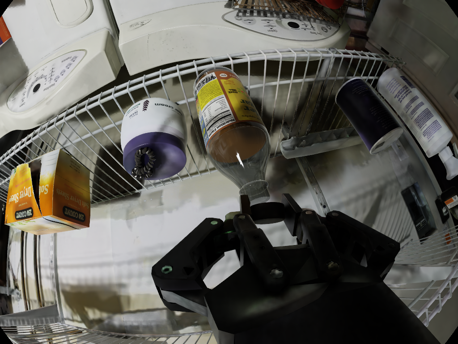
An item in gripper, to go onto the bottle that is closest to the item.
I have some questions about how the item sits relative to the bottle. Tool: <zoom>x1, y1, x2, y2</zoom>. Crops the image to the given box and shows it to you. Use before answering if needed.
<zoom>220, 130, 320, 230</zoom>
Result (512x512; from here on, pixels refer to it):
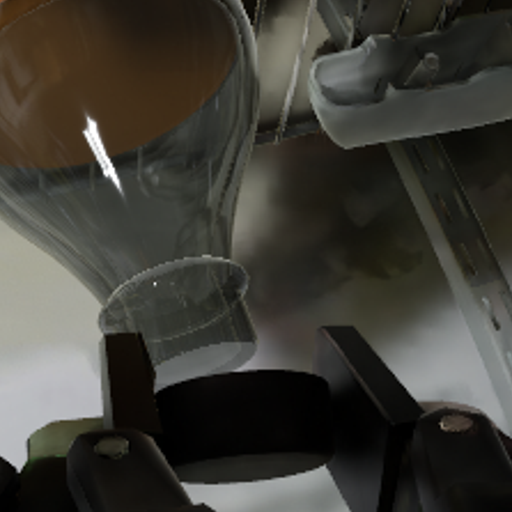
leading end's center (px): (239,394)
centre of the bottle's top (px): (195,370)
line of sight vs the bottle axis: 73°
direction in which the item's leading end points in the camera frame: [-0.02, -0.91, 0.42]
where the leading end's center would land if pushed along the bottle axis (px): (221,341)
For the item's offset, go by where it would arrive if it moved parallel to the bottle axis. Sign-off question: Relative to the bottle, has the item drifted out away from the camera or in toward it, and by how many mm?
In toward the camera, 11.2 mm
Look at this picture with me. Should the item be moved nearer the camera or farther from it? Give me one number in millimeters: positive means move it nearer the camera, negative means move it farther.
-11.2 mm
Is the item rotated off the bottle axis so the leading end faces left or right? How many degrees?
13° right
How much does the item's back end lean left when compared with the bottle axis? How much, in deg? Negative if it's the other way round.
13
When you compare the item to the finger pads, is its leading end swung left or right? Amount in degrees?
0°
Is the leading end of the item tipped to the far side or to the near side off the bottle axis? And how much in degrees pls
1° to the near side
